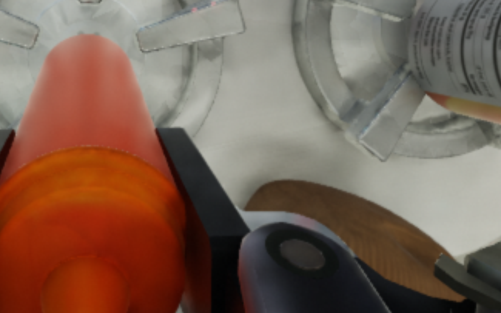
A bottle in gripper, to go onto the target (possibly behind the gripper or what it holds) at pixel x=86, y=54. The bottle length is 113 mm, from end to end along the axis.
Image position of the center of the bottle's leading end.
(87,79)
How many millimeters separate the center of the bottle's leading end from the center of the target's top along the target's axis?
Unclear from nearly end-on: probably 24 to 43 mm. A look from the side would settle it.
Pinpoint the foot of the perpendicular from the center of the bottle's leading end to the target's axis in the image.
(87,65)
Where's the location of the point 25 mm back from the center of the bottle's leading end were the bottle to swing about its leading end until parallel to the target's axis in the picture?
(87,95)
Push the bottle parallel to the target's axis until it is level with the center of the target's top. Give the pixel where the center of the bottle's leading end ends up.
(86,65)
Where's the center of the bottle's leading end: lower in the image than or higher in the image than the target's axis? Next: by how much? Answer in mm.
5.0 mm lower
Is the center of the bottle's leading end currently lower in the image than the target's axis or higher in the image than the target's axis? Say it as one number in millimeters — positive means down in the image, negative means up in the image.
5.0
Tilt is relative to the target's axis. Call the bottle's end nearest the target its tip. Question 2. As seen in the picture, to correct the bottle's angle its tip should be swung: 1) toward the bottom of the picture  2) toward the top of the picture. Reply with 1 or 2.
1
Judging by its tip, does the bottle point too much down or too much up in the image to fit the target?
up
